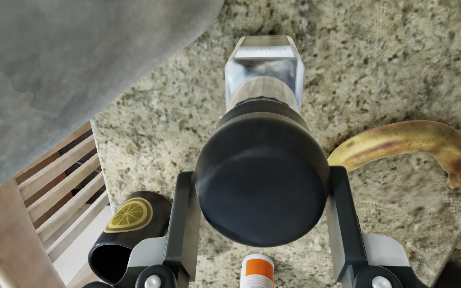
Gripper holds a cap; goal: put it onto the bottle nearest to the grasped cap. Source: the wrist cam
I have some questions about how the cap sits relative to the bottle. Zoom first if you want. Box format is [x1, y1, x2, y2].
[160, 40, 350, 230]
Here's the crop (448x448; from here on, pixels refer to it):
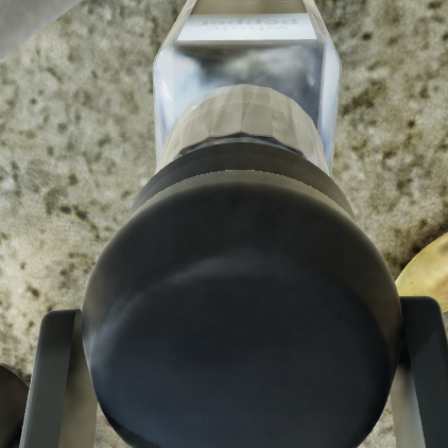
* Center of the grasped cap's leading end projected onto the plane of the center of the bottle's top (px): (240, 214)
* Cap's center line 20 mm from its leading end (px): (238, 307)
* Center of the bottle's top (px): (238, 226)
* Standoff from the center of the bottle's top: 18.2 mm
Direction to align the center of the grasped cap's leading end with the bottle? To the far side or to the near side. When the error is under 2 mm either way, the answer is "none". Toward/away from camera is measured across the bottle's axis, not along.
Far side
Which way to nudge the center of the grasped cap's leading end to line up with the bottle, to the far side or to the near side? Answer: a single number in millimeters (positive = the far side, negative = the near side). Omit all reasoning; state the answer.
2.9
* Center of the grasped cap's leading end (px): (239, 253)
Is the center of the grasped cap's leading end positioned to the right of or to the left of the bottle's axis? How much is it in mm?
0.3 mm right
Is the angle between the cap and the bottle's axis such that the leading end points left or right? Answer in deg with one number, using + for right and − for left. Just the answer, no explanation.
-1
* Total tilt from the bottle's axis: 1°
